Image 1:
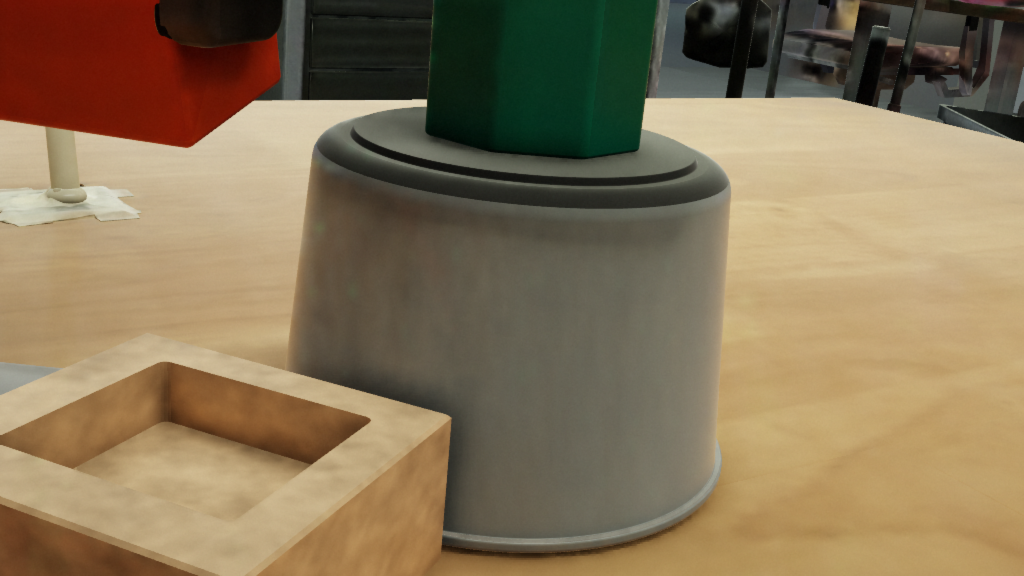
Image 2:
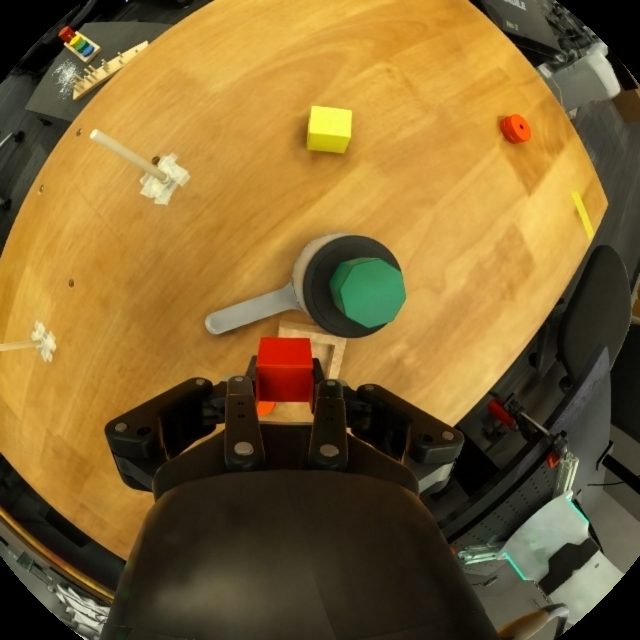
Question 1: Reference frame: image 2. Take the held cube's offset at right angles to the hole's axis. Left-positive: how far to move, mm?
-17.9 mm

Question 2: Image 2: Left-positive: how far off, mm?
17.9 mm

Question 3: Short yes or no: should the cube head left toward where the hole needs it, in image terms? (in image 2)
No

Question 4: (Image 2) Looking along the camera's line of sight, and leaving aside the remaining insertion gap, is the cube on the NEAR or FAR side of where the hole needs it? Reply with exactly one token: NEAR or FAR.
NEAR

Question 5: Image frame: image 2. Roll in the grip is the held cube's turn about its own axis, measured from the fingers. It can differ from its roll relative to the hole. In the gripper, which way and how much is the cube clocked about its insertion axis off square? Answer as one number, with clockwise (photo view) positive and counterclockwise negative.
-2°

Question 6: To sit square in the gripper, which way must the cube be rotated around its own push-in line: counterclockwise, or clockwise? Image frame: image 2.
It must be rotated clockwise, by 2 degrees.

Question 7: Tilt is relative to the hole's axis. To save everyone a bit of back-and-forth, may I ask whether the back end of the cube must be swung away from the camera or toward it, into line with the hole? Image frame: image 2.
Toward

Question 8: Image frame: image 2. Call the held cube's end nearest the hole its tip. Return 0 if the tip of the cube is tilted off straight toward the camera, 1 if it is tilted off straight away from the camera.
0

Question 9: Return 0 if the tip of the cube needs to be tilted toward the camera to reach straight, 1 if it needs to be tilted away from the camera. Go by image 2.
1

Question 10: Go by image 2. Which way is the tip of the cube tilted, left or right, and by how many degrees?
Right, 2 degrees

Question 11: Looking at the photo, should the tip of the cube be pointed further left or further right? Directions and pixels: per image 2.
It should be pointed further left.

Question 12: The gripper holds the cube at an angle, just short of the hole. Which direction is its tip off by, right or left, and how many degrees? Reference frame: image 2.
Right, 2 degrees

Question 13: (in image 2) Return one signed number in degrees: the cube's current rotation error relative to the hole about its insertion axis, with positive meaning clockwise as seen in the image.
-8

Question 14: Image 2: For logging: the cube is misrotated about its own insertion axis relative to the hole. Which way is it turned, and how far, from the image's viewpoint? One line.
counterclockwise 8 degrees

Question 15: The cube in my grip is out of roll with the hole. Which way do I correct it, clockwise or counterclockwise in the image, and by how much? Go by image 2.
Clockwise, by 8°.
